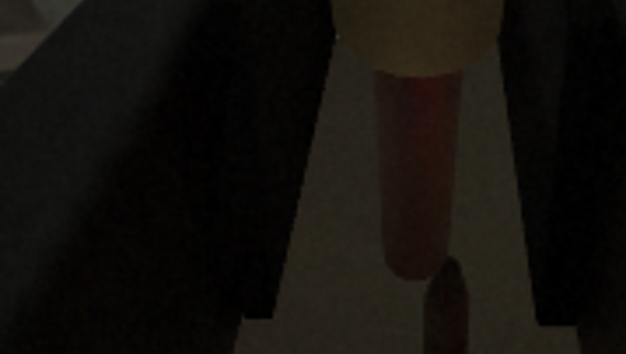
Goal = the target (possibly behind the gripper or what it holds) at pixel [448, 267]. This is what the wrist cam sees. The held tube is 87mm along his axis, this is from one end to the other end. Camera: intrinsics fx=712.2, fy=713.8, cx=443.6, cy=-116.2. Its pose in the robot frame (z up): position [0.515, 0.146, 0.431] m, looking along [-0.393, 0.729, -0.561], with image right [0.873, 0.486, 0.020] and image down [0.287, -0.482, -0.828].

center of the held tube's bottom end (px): [415, 246]
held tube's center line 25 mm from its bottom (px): [416, 175]
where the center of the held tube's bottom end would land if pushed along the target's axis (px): [415, 248]
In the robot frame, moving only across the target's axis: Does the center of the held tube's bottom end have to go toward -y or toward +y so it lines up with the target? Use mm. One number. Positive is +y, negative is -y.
-0.1
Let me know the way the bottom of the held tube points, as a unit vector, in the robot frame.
[-0.05, 0.07, -1.00]
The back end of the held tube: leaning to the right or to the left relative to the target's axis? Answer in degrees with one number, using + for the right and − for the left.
1
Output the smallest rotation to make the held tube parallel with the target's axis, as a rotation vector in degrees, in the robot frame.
[-4, -3, 0]
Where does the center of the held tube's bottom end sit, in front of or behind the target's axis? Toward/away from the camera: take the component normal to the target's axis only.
behind
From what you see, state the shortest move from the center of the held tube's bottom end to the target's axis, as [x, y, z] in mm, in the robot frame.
[6.9, -0.1, 0.0]
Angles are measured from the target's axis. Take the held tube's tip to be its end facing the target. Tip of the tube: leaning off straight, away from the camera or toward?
Away
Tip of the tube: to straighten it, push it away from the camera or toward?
Toward
